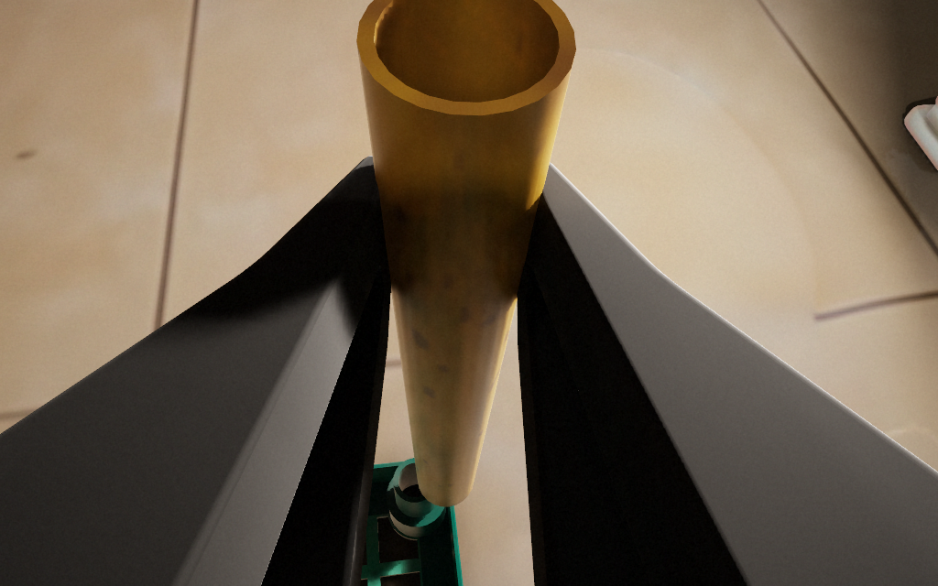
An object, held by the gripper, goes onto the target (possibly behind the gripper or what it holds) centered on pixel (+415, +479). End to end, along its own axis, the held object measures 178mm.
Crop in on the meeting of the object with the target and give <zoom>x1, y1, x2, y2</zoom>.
<zoom>350, 370, 550, 570</zoom>
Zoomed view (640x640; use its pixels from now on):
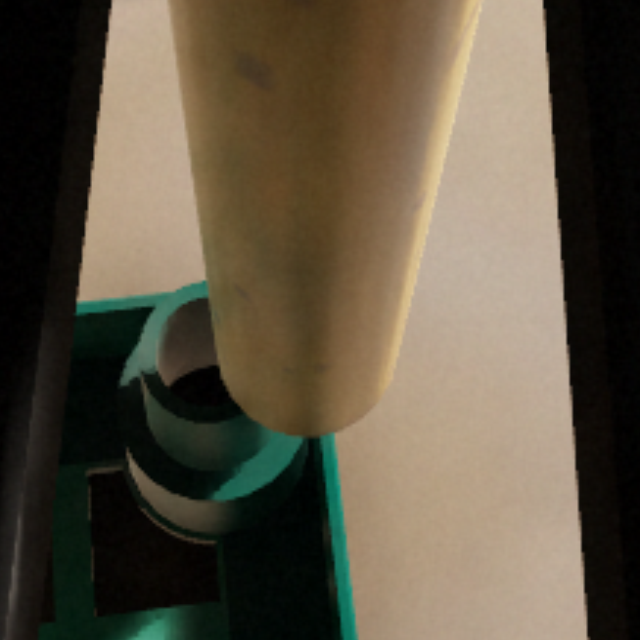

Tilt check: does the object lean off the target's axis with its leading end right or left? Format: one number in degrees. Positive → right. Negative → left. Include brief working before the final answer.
Leading end at (307, 343)
50 mm back along its center line: (313, 213)
If it were straight, that would be at (317, 185)
The difference has a component of 3.3 px left
At about 11.67 px/mm, that's 3.3 / 11.67 = 0.3 mm
Its back end leans asin(0.3 / 50) = 0° that way
Answer: 0

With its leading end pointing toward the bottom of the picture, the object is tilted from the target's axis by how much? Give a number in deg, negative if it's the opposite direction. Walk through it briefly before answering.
Leading end at (307, 343)
50 mm back along its center line: (313, 213)
If it were straight, that would be at (317, 185)
The difference has a component of 27.8 px toward the bottom of the picture
At about 11.27 px/mm, that's 27.8 / 11.27 = 2.5 mm
Its back end leans asin(2.5 / 50) = 3° that way, so its leading end points toward the top of the picture
Answer: -3

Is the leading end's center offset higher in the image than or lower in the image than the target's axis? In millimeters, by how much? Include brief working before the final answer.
Leading end at (307, 343), target at (209, 350)
Gap along the axis ≈ 4.5 mm
Pushed straight on, it lands at (306, 354)
Its miss has a component of 2.6 px toward the bottom of the picture
Scale that way ≈ 9.18 px/mm
Offset = 2.6 / 9.18 = 0.3 mm
Answer: 0.3 mm lower

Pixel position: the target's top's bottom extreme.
(206, 424)

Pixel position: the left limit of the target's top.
(137, 349)

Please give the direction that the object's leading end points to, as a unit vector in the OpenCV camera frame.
[-0.04, 0.49, 0.87]
